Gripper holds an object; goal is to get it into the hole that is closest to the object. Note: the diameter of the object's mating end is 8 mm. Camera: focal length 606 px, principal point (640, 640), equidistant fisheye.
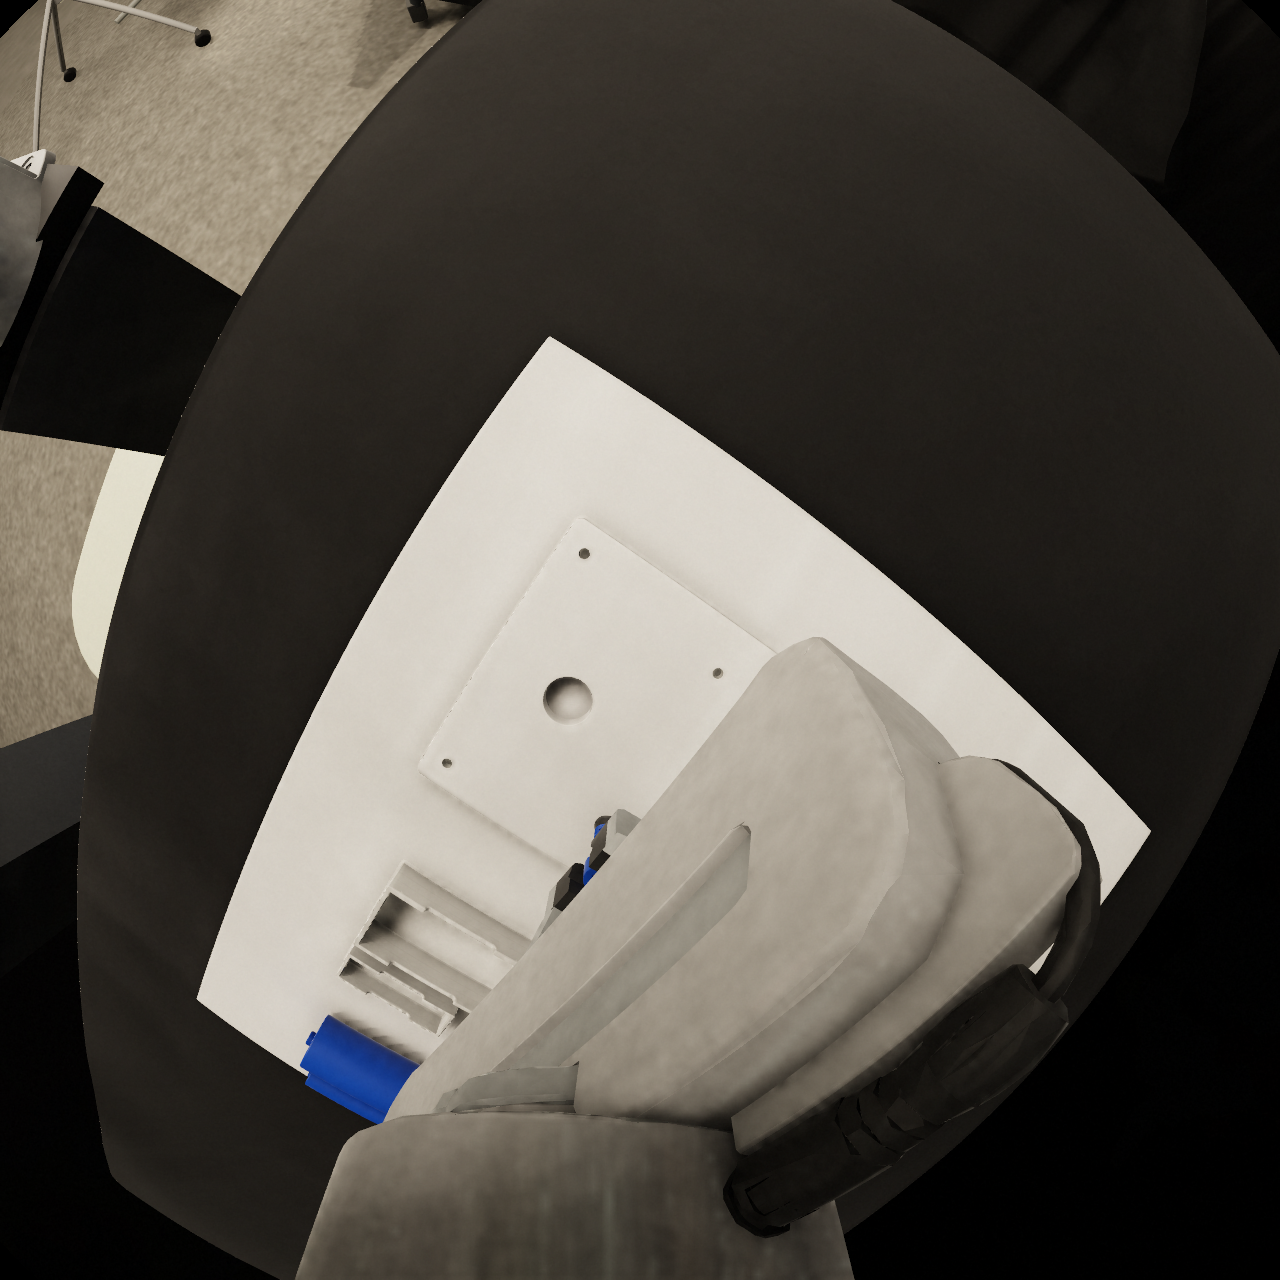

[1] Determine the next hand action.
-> Swing the object's back end 7 deg nearer to the camera, pivoting on its leading end. Shift the object 2 mm further from the camera. Then slide it straight in.
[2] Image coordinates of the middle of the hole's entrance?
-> (606, 826)
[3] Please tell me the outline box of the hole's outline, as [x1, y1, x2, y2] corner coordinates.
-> [594, 815, 618, 837]
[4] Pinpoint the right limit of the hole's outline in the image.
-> (618, 827)
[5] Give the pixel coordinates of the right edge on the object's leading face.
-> (617, 833)
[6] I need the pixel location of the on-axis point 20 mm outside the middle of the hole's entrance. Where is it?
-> (605, 851)
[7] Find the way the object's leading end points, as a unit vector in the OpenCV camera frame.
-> [-0.02, -0.26, 0.97]
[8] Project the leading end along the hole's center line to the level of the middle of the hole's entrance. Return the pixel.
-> (606, 821)
